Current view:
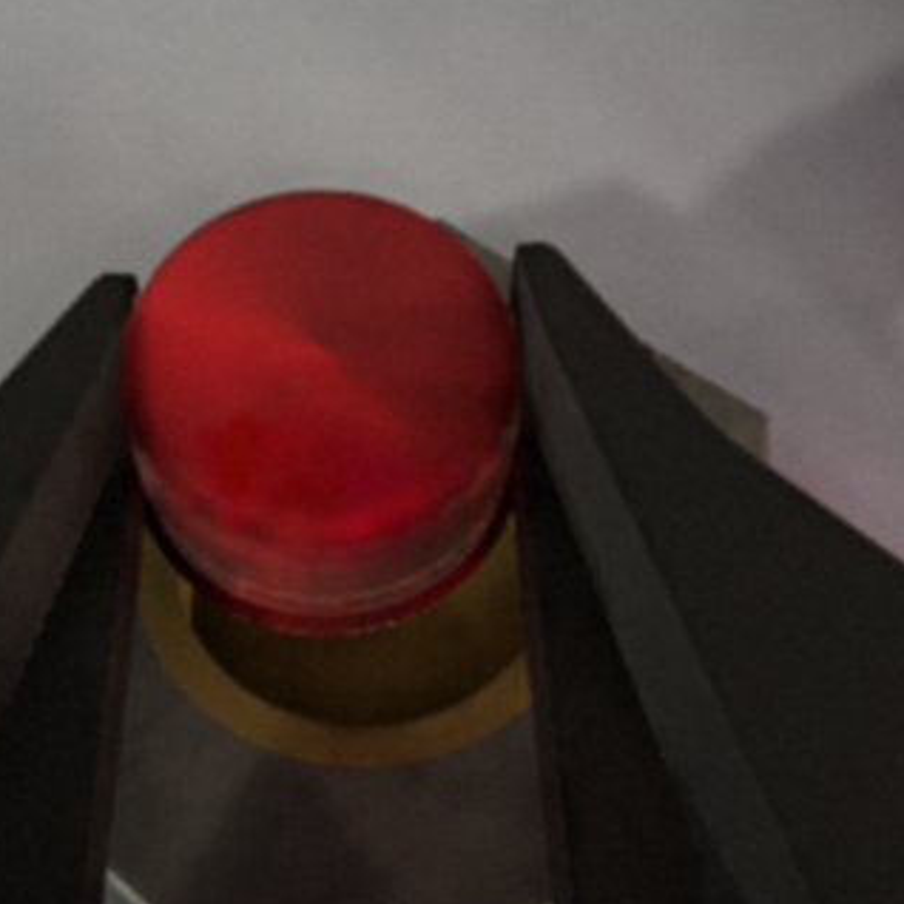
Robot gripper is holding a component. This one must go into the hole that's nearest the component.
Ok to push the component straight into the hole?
No. Swing the component's upper end 9° away from the camera, pivoting on its bottom. Move the component 3.1 mm right. Then slide it straight in.
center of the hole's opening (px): x=364, y=555
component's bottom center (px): x=326, y=455
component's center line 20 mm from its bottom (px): x=321, y=356
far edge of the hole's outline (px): x=357, y=403
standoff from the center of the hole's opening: 20.0 mm
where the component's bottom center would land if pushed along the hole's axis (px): x=332, y=556
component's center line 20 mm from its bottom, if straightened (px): x=318, y=321
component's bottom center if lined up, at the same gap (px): x=362, y=453
